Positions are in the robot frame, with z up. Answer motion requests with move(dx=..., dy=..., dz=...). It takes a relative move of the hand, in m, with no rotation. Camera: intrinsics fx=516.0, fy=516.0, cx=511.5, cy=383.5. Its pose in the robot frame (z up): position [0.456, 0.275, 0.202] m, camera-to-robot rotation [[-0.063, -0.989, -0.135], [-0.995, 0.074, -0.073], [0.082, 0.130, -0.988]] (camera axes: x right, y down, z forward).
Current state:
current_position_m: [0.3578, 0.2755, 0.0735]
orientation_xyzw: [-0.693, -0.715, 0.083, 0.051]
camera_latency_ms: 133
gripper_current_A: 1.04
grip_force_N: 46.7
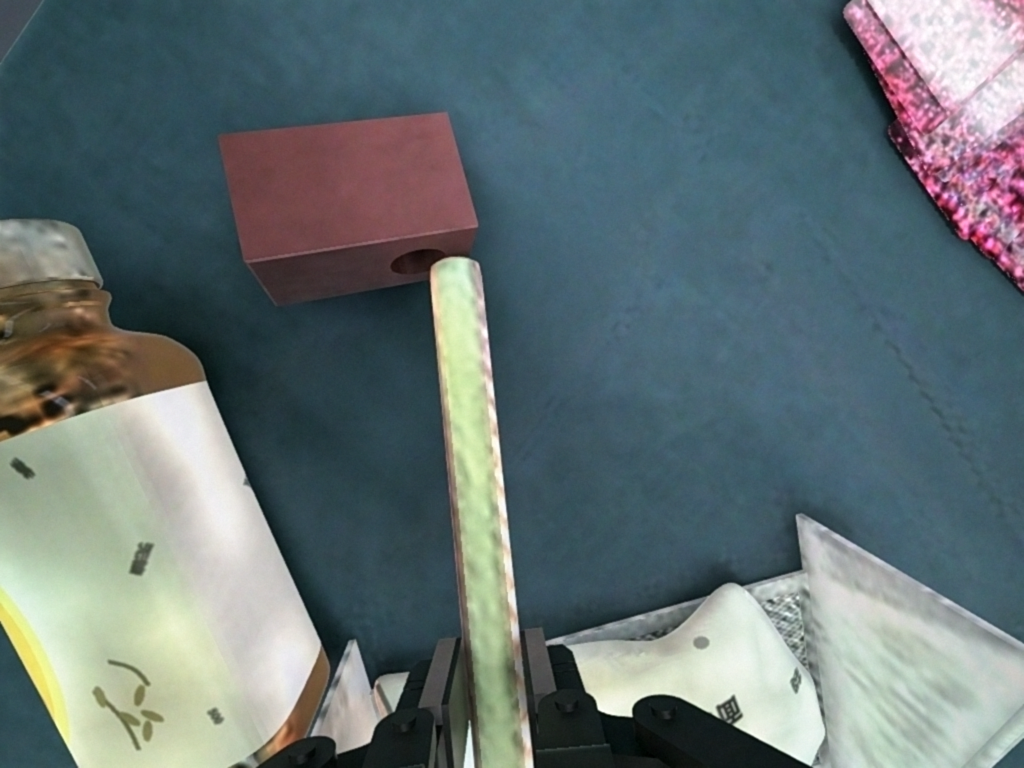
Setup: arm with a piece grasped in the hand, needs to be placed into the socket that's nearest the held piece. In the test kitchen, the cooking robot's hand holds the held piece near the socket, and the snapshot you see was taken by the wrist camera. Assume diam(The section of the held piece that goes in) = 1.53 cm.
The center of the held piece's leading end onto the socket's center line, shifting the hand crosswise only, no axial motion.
move(dx=-0.0023, dy=0.0102, dz=-0.0013)
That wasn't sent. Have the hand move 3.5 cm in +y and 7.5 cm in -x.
move(dx=-0.0750, dy=0.0350, dz=0.0000)
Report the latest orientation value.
[-0.693, -0.715, 0.083, 0.051]
